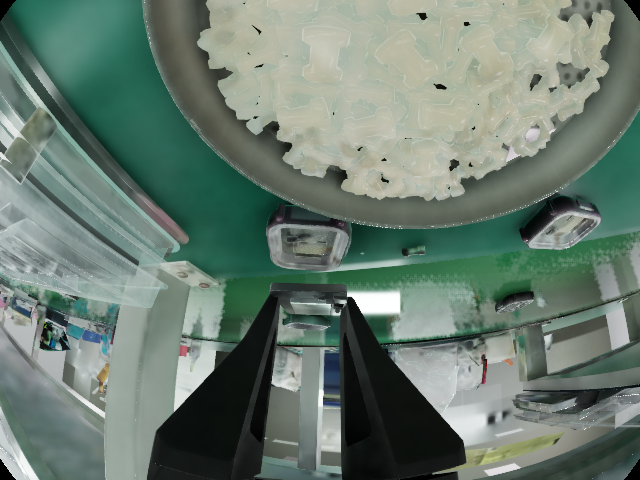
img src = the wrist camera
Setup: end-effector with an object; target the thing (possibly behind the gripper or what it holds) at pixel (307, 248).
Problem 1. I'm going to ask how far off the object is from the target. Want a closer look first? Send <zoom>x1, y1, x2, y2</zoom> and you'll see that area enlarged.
<zoom>230, 170, 370, 310</zoom>
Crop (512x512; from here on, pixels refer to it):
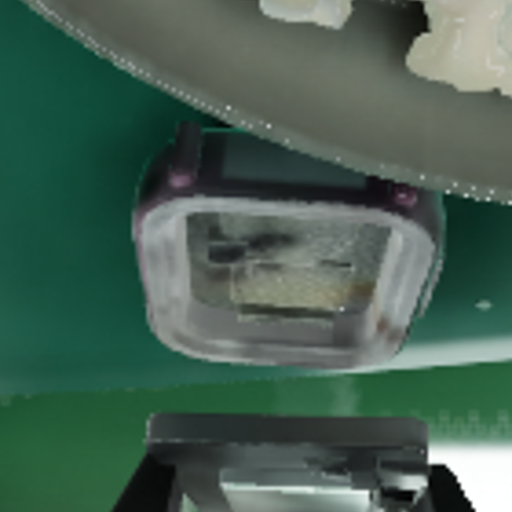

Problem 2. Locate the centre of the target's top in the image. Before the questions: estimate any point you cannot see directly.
[282, 288]

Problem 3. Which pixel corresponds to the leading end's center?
[303, 467]

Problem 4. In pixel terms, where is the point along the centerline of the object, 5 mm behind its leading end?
[300, 508]

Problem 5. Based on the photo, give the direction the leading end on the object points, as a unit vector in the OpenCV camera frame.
[0.05, -0.88, 0.48]

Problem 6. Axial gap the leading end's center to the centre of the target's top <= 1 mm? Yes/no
No

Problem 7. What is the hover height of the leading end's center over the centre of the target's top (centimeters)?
2.24

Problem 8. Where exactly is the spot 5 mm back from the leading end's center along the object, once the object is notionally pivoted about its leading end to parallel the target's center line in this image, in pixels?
[301, 508]

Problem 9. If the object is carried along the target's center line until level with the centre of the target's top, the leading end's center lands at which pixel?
[310, 297]

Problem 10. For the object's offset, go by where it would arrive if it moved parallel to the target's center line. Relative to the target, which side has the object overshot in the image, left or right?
Right

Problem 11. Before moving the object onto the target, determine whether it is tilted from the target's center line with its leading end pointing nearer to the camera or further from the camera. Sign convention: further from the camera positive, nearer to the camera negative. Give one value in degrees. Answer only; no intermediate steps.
-1

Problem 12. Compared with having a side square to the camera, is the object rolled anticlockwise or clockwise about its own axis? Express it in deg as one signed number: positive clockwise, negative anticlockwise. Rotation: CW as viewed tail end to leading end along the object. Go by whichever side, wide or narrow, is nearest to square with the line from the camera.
-7

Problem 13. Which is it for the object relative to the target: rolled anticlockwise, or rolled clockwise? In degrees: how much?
10 deg anticlockwise
